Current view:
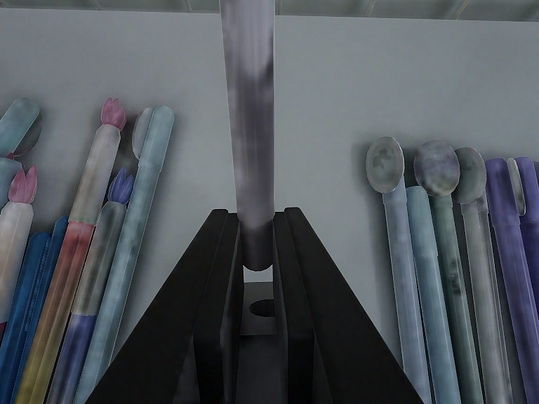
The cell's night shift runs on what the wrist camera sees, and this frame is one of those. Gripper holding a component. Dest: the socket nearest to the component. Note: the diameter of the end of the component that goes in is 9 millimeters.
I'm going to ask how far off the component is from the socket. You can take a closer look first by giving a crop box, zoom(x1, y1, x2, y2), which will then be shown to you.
zoom(160, 140, 360, 340)
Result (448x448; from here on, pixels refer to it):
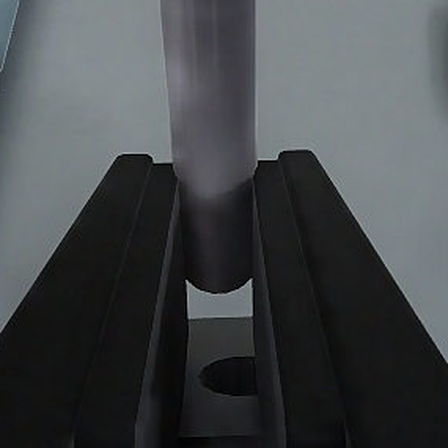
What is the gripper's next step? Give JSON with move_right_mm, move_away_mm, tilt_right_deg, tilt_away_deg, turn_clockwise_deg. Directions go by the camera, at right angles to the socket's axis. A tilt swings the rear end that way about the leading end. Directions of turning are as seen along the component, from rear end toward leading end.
{"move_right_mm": 2.5, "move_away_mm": -4.7, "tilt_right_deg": 0, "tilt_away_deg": 25, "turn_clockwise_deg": 0}
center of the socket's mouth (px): (244, 374)
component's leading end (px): (219, 272)
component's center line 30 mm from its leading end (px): (209, 27)
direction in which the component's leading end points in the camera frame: [0.01, 0.88, 0.48]
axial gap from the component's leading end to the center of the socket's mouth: 10 mm
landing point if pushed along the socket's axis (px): (222, 358)
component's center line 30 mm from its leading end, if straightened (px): (212, 15)
